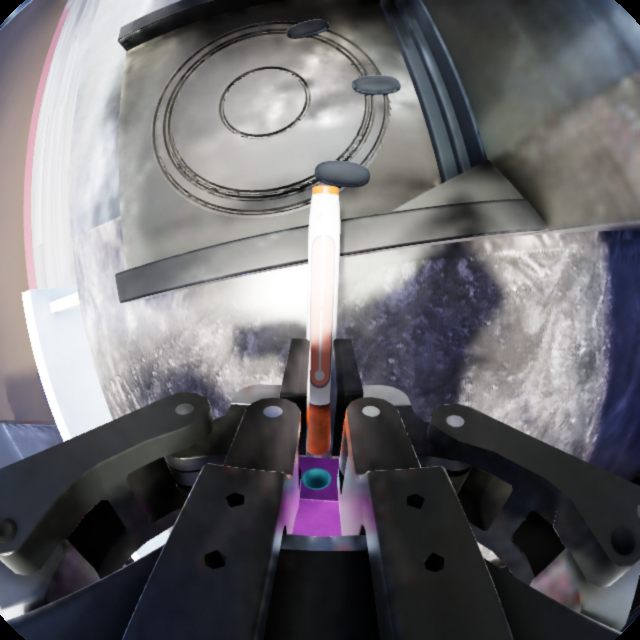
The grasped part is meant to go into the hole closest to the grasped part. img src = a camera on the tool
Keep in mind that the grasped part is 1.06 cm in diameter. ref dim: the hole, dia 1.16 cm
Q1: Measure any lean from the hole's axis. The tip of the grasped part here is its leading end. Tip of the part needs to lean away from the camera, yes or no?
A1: Yes
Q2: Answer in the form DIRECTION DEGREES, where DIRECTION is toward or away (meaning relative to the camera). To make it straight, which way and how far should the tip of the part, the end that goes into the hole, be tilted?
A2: away 4
